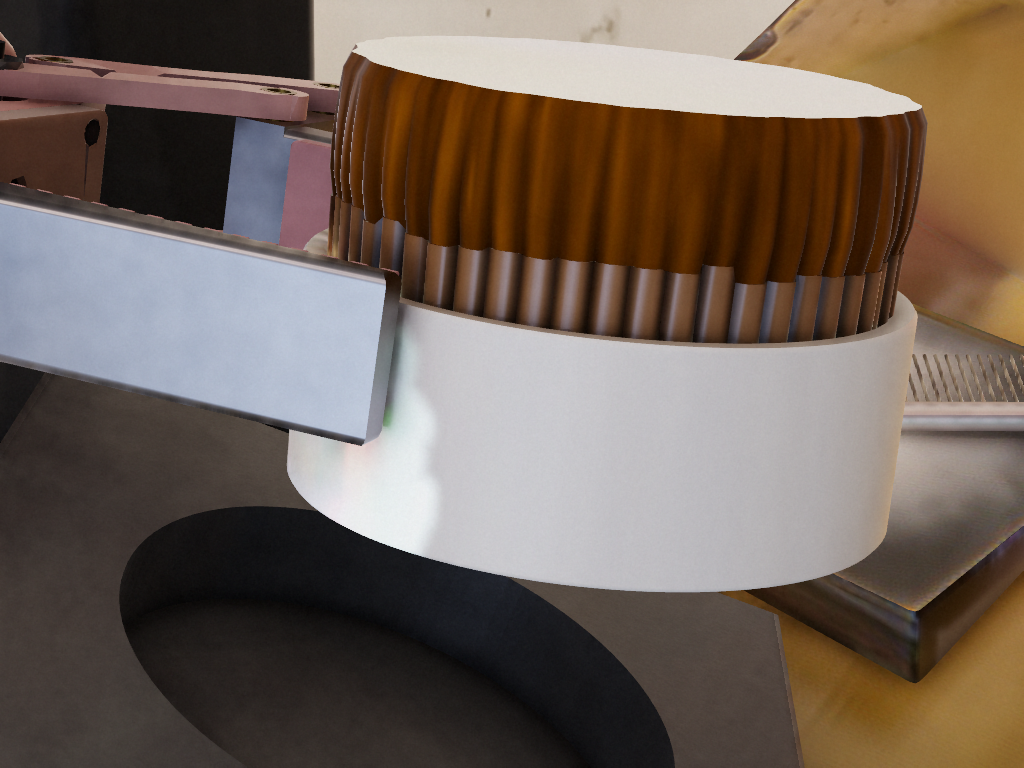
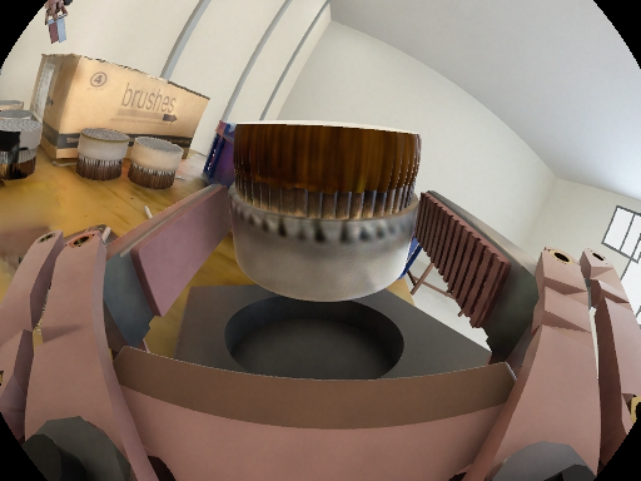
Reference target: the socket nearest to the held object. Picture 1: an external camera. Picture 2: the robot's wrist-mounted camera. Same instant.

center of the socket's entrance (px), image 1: (403, 666)
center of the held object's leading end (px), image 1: (584, 488)
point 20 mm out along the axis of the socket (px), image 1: (452, 550)
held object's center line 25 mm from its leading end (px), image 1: (604, 309)
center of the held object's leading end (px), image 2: (321, 244)
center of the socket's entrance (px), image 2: (314, 329)
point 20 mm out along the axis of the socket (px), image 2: (317, 291)
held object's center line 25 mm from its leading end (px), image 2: (323, 195)
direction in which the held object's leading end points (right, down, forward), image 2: [-0.05, 0.88, 0.47]
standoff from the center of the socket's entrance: 38.3 mm
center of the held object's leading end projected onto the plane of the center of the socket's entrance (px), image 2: (316, 316)
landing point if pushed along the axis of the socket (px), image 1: (483, 715)
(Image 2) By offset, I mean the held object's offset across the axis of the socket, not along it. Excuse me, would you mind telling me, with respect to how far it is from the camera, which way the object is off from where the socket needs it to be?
Too far from the camera
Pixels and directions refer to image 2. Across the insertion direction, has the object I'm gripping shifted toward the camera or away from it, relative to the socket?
It has shifted away from the camera.
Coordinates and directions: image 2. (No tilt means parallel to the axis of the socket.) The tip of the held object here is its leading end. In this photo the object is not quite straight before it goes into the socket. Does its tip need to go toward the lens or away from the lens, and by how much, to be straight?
Toward the lens, 18°
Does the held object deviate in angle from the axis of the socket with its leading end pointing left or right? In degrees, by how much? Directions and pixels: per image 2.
1° right
